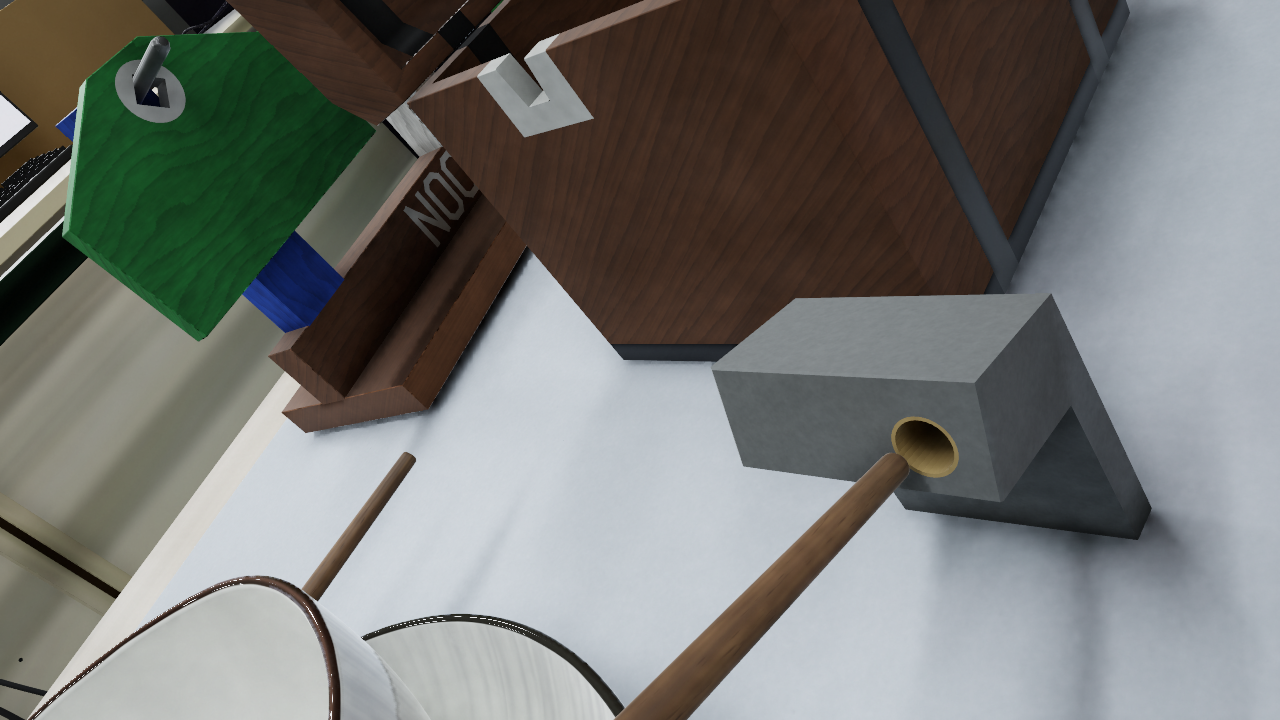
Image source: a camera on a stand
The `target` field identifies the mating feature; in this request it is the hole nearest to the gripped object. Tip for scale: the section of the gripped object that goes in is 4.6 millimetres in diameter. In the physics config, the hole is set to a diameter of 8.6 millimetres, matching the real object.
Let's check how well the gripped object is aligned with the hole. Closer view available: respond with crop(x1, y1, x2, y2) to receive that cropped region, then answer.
crop(760, 380, 1010, 630)
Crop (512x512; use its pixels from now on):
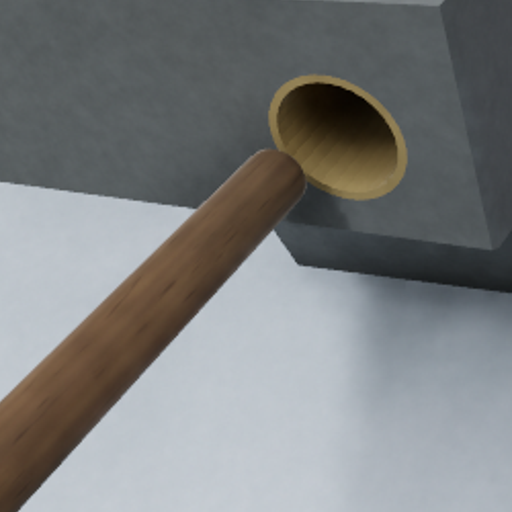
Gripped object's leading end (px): (282, 171)
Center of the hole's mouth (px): (336, 137)
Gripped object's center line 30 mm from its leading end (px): (39, 422)
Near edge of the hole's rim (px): (367, 101)
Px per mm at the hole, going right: 15.5
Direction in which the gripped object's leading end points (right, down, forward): [0.65, -0.43, 0.63]
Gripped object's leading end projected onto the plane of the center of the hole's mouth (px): (290, 162)
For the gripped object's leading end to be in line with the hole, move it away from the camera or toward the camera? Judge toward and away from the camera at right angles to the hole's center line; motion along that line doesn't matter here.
Toward
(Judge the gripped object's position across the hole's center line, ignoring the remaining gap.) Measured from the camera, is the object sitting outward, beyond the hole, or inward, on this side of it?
Outward
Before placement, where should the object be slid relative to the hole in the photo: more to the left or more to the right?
It should be slid more to the right.
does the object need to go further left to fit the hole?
no
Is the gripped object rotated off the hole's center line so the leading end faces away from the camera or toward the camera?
Away
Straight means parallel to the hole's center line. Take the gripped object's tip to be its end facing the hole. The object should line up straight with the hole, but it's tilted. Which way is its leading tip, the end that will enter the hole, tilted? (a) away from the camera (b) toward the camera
a
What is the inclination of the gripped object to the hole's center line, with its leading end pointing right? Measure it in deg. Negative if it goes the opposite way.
+2.0
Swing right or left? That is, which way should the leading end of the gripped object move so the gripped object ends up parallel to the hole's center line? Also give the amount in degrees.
Left, 2.0 deg
